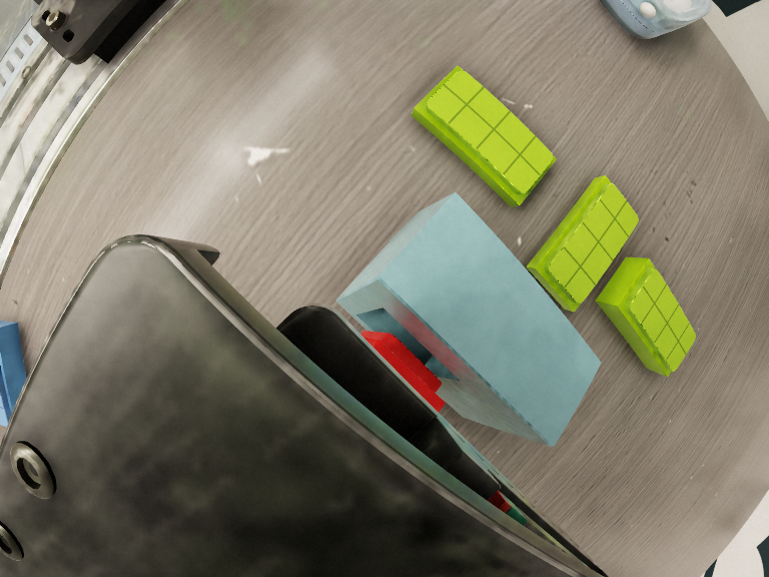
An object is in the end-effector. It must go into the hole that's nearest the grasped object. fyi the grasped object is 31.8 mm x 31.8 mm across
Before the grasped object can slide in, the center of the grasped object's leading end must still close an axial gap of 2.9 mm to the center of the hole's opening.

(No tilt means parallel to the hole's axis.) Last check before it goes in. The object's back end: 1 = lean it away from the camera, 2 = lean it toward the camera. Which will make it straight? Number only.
1

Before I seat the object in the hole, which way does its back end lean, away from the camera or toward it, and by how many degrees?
Toward the camera, by 1.7 degrees.

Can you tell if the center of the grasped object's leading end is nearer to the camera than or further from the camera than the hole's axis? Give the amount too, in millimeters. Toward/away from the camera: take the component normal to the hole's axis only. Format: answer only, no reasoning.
Further, 2.1 mm

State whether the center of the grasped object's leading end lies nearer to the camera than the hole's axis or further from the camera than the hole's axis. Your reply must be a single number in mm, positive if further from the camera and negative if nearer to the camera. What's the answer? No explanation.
2.1

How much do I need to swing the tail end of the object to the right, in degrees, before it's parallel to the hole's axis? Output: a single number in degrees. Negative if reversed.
-0.7

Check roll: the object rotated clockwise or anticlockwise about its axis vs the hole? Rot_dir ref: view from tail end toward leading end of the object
Clockwise

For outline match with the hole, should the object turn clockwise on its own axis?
No

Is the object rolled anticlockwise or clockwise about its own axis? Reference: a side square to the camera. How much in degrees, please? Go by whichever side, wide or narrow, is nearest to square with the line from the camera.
Clockwise, 24.2 deg
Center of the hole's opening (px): [403, 345]
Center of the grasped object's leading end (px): [401, 356]
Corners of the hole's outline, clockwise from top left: [355, 314], [382, 307], [460, 381], [418, 372]
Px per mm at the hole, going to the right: 2.9
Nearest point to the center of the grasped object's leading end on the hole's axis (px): [398, 351]
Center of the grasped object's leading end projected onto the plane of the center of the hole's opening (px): [406, 349]
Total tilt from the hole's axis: 1.8 deg
